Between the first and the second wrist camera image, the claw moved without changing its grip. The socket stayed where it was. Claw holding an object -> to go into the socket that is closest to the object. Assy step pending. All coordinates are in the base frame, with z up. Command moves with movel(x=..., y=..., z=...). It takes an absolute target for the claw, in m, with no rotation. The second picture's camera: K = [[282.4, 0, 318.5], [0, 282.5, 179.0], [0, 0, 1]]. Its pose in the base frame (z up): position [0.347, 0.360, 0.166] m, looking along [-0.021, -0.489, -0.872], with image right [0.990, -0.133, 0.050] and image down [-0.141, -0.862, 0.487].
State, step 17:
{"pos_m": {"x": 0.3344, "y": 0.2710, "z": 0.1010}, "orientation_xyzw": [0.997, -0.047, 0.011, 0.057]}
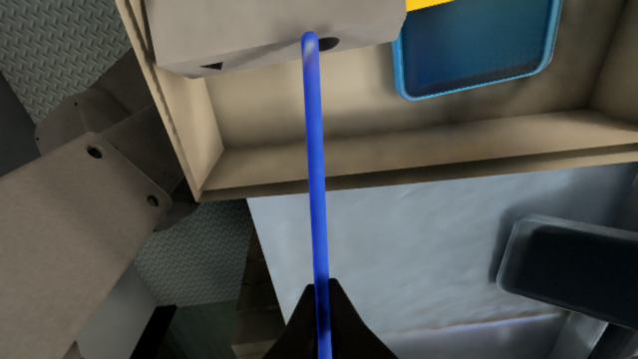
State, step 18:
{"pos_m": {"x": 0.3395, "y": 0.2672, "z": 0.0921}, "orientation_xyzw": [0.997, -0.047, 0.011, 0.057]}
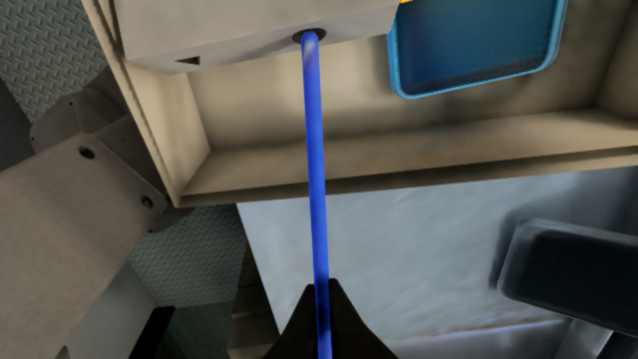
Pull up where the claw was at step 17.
{"x": 0.3344, "y": 0.2710, "z": 0.1010}

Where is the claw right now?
{"x": 0.3395, "y": 0.2672, "z": 0.0921}

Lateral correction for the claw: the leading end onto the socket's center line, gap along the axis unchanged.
movel(x=0.3396, y=0.2656, z=0.0883)
